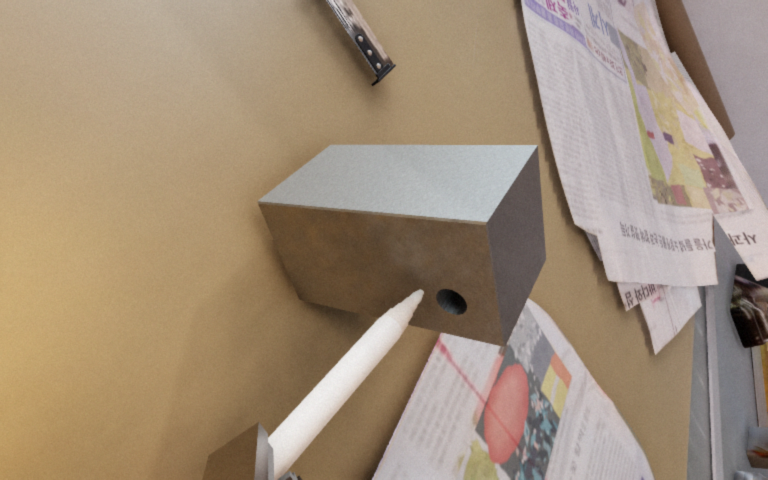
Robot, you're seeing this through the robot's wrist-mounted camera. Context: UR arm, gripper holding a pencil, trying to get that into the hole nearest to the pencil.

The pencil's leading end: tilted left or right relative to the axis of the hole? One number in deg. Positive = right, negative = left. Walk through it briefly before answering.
Leading end at (422, 290)
50 mm back along its center line: (313, 413)
If it were straight, that would be at (328, 423)
The difference has a component of 18.7 px left
At about 4.19 px/mm, that's 18.7 / 4.19 = 4.5 mm
Its back end leans asin(4.5 / 50) = 5° that way, so its leading end points right
So: 5
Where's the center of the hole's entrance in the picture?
(451, 302)
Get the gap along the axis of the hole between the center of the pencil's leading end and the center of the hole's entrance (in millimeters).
2.1
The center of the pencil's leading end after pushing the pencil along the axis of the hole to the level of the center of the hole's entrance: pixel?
(425, 286)
